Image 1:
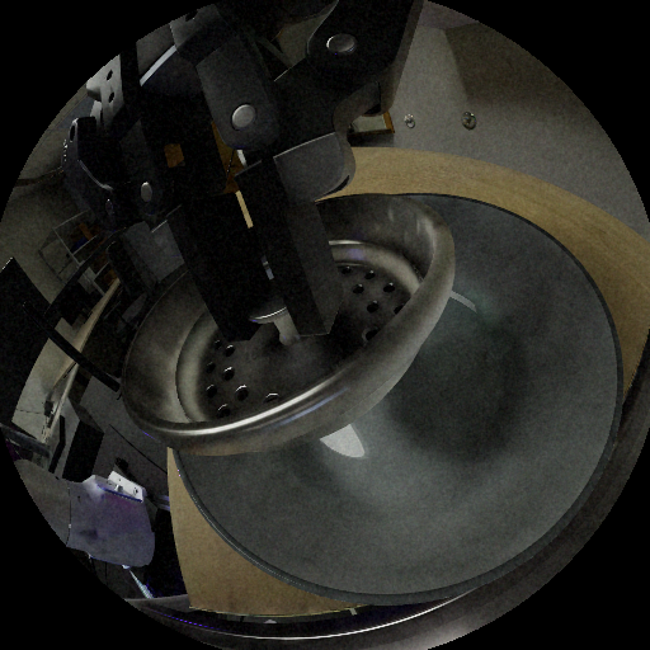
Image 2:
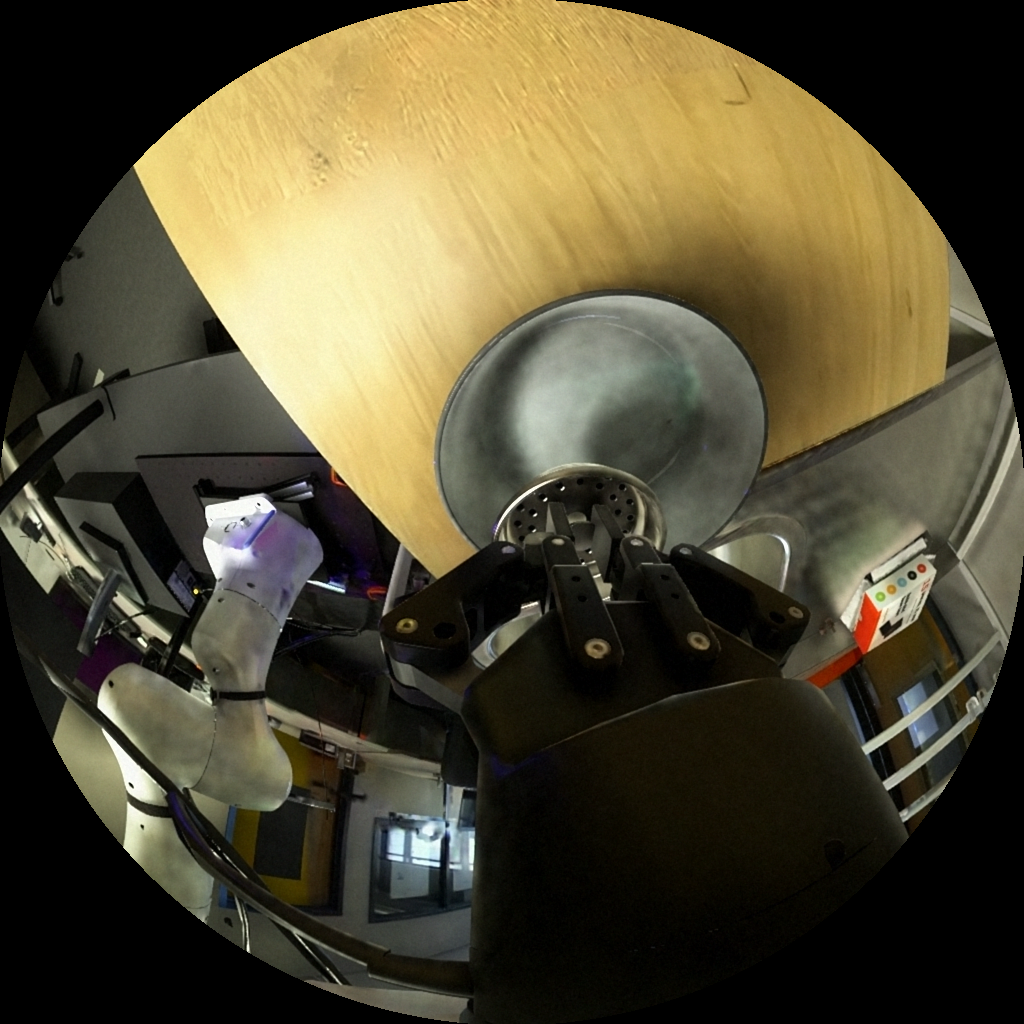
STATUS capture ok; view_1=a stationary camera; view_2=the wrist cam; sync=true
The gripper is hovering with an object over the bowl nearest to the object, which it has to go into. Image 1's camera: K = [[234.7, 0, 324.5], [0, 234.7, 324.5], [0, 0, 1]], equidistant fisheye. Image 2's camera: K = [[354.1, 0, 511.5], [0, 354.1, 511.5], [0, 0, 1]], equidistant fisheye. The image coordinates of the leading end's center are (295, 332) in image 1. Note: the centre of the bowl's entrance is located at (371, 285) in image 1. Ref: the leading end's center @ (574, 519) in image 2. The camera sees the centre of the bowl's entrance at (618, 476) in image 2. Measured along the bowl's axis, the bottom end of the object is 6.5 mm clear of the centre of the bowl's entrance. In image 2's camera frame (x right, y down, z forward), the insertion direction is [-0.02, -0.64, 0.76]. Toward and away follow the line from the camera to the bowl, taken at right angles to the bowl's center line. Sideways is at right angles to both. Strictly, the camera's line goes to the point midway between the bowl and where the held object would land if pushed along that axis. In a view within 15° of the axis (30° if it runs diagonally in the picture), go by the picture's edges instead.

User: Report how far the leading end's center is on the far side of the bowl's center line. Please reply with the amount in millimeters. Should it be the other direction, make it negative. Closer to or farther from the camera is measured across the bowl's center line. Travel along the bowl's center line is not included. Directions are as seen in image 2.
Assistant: 12.1
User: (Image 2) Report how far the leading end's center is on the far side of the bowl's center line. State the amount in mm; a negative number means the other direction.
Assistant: 12.1
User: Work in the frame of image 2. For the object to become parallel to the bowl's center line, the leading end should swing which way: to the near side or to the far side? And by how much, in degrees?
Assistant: Near side, 5°
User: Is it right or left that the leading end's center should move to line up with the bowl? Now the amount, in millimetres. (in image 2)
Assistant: Right, 27.7 mm
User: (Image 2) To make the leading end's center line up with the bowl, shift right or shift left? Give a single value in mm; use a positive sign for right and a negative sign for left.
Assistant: 27.7
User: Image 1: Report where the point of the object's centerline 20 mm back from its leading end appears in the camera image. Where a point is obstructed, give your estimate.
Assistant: (260, 274)
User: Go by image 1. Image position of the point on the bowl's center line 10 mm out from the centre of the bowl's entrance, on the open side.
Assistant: (365, 261)
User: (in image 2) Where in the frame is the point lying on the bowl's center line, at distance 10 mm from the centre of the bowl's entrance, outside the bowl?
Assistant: (624, 488)
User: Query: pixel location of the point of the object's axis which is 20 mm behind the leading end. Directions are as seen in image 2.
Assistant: (580, 545)
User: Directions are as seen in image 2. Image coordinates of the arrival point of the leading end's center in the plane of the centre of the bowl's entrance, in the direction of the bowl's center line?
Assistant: (572, 511)
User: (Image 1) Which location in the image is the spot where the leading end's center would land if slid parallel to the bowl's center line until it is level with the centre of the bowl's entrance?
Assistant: (304, 346)
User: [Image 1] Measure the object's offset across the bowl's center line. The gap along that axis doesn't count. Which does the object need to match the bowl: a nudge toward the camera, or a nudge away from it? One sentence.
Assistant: It needs a nudge away from the camera.
